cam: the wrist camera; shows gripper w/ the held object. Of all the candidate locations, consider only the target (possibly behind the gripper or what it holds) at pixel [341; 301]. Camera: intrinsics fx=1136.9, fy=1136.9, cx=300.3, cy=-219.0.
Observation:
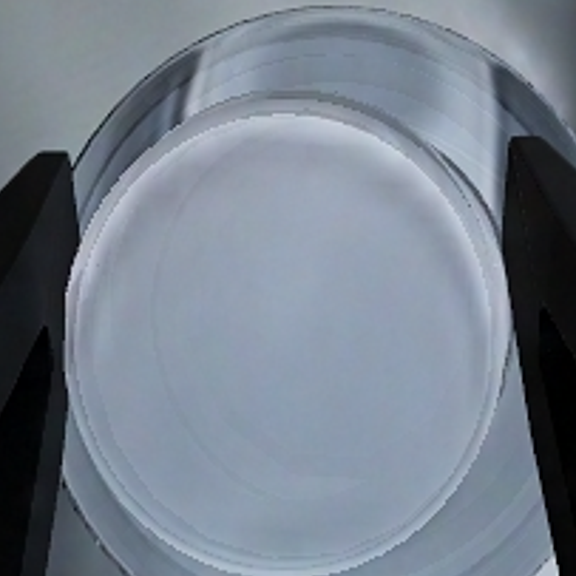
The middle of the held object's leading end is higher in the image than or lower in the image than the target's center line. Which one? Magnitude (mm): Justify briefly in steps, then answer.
Leading end at (290, 295), target at (341, 301)
Gap along the axis ≈ 3.7 mm
Pushed straight on, it lands at (290, 295)
Its miss has a component of 6.6 px up in the image
Scale that way ≈ 10.17 px/mm
Offset = 6.6 / 10.17 = 0.6 mm
So: Higher, 0.6 mm
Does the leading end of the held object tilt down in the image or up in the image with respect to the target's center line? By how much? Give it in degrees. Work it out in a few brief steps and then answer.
Leading end at (290, 295)
20 mm back along its center line: (296, 327)
If it were straight, that would be at (293, 294)
The difference has a component of 33.1 px down in the image
At about 12.44 px/mm, that's 33.1 / 12.44 = 2.7 mm
Its back end leans asin(2.7 / 20) = 8° that way, so its leading end points up in the image
So: Up, 8°
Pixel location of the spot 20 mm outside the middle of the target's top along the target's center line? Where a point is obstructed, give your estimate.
(352, 302)
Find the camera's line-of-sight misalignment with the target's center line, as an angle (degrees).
3°
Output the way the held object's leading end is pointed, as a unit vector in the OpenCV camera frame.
[-0.03, 0.29, 0.96]
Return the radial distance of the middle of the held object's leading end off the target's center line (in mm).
5.6 mm
